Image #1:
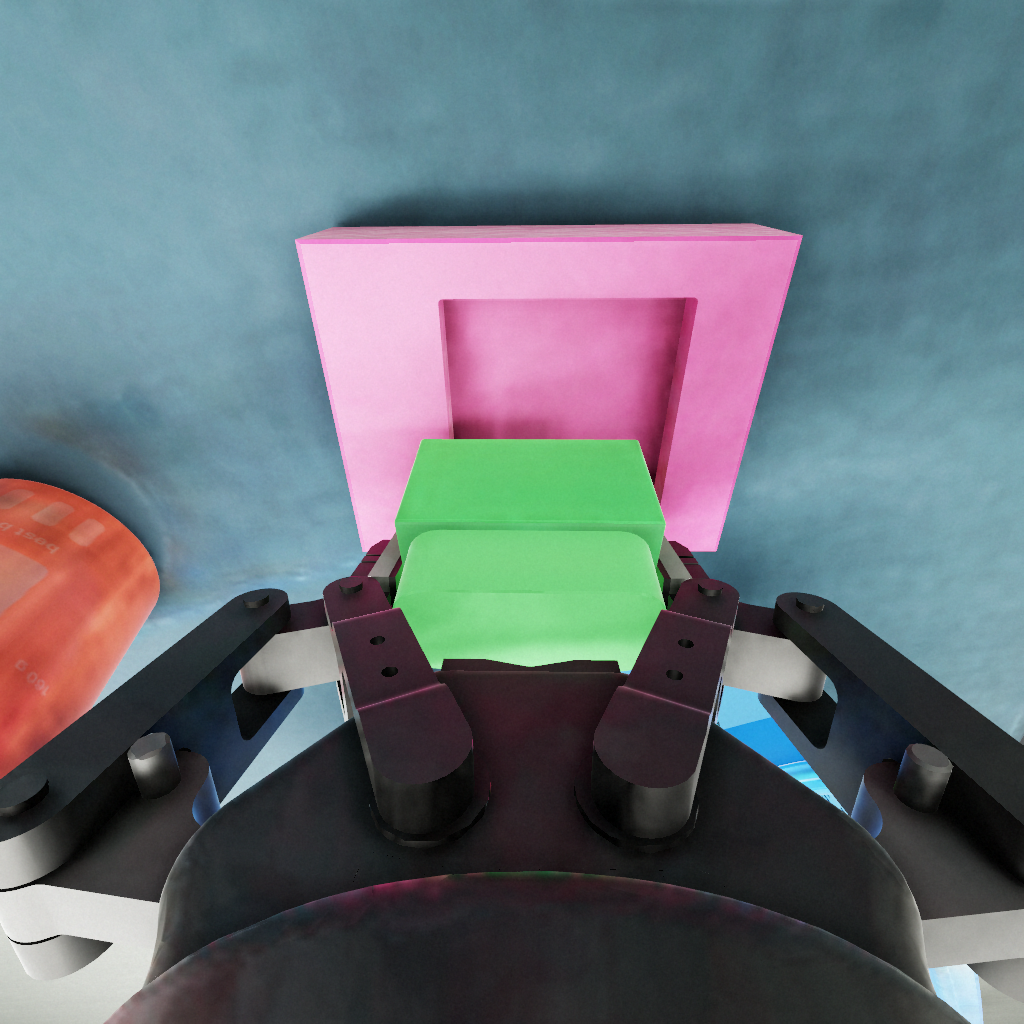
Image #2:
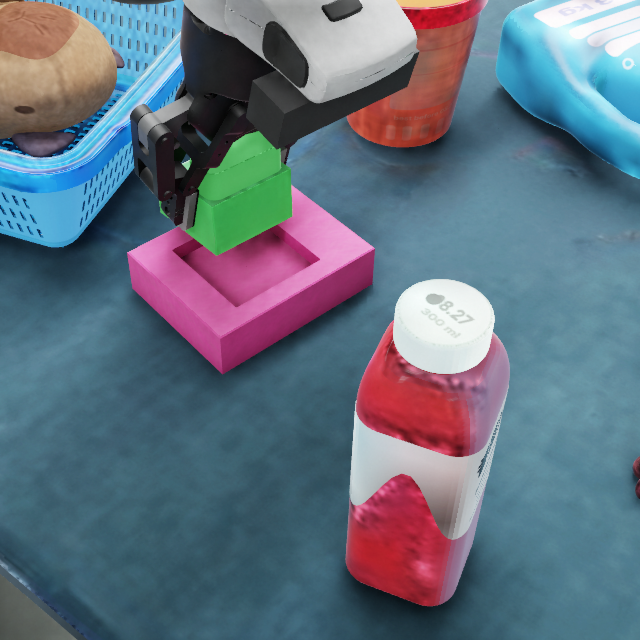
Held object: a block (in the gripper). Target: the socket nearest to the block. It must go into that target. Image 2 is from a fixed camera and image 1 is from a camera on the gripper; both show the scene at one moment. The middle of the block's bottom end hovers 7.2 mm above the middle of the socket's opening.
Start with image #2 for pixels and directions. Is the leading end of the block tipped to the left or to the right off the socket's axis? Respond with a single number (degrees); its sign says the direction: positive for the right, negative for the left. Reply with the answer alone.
+1

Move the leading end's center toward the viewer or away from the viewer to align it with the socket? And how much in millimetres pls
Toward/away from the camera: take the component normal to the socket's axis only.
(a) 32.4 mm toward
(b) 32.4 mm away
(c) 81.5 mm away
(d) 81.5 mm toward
a

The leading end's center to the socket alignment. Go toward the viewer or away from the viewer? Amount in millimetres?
Toward, 32.4 mm

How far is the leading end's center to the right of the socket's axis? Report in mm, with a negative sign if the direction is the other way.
-11.3

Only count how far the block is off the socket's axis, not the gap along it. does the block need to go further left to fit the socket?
no

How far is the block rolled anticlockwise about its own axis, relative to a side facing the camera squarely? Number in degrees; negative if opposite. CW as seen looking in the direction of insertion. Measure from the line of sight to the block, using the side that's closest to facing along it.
+34

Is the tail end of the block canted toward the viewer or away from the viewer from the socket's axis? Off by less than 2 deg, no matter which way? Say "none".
Away
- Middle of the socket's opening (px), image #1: [561, 419]
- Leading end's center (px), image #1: [528, 523]
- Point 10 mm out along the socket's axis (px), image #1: [564, 433]
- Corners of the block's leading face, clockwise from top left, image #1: [420, 439], [639, 439], [614, 591], [441, 589]
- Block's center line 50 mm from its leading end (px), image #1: [528, 653]
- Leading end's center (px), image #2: [226, 214]
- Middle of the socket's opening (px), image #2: [246, 254]
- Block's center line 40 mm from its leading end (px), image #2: [221, 162]
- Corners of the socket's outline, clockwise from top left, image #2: [171, 250], [254, 206], [320, 259], [236, 307]
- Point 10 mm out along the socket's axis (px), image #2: [245, 243]
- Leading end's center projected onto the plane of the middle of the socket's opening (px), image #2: [226, 222]
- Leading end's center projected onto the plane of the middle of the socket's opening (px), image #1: [527, 511]

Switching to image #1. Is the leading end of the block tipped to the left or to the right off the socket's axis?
Right

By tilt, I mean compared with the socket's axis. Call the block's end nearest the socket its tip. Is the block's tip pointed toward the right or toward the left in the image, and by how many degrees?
Toward the right, 2°

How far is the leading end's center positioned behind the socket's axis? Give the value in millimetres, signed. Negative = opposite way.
+31.7

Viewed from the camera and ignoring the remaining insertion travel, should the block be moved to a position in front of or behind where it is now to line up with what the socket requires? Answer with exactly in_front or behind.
in_front
